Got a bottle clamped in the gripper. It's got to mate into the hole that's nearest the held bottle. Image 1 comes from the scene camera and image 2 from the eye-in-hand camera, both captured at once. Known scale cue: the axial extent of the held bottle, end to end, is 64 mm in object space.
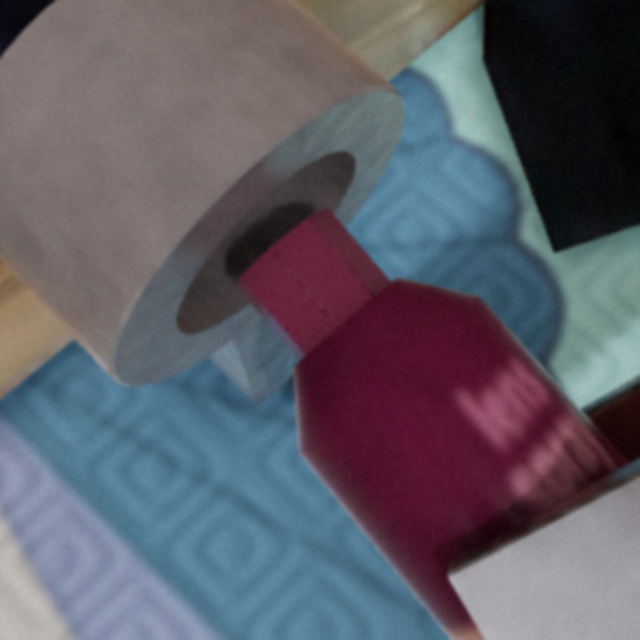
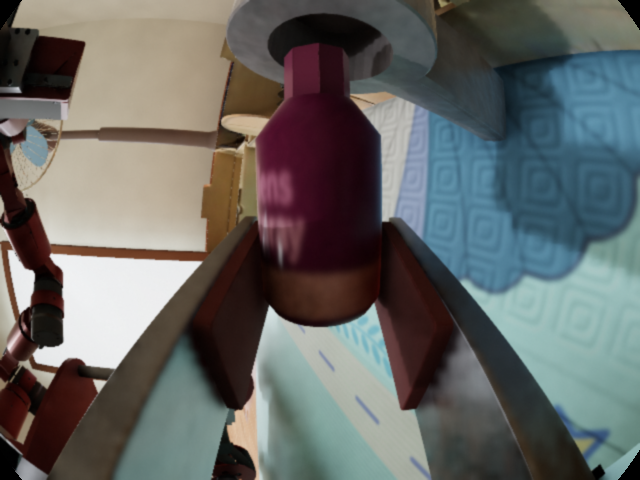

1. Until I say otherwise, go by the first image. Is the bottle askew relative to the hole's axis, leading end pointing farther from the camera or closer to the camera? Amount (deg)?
closer, 9 deg
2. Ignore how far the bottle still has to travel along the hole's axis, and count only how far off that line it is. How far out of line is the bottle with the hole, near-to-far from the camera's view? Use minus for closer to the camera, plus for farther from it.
-3.4 mm
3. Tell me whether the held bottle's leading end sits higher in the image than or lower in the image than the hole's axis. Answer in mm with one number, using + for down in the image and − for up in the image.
-0.9
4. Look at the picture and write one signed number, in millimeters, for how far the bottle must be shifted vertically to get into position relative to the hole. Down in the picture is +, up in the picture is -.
+0.9 mm
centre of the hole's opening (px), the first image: (269, 244)
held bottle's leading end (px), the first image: (282, 247)
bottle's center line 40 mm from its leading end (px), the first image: (481, 481)
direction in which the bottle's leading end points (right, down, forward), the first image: [-0.65, -0.76, 0.07]
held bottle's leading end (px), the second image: (316, 56)
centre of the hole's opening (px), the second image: (329, 53)
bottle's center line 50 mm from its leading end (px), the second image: (321, 251)
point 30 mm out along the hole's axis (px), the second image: (316, 162)
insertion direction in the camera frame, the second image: [0.11, -0.99, -0.13]
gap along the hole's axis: 2.4 mm
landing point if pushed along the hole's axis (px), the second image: (317, 49)
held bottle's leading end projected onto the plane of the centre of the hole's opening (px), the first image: (269, 234)
